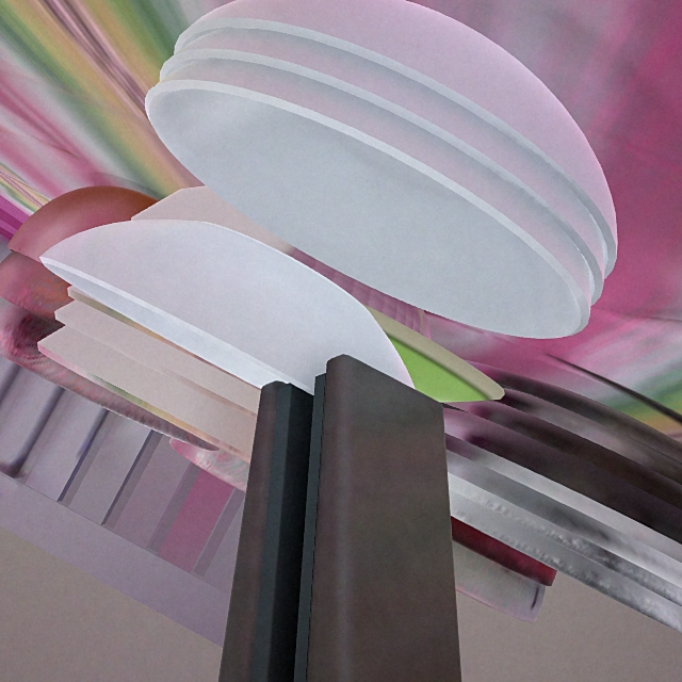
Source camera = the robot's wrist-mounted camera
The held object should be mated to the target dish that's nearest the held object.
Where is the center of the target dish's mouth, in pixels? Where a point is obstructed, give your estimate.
(360, 229)

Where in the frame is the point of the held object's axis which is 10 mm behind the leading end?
(258, 321)

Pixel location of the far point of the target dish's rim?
(334, 266)

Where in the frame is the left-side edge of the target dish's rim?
(156, 121)

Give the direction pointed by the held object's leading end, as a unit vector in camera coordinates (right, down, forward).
[0.46, -0.88, 0.14]

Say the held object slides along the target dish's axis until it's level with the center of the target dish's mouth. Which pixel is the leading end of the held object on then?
(304, 233)

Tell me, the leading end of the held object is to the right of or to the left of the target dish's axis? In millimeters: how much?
Left, 8 mm

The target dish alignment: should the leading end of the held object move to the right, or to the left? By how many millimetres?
Right, 8 mm

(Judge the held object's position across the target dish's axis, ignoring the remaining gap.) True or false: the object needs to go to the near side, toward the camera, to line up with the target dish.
True

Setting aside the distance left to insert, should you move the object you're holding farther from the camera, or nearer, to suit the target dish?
Nearer

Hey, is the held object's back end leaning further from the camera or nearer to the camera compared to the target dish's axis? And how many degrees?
Nearer, 1°
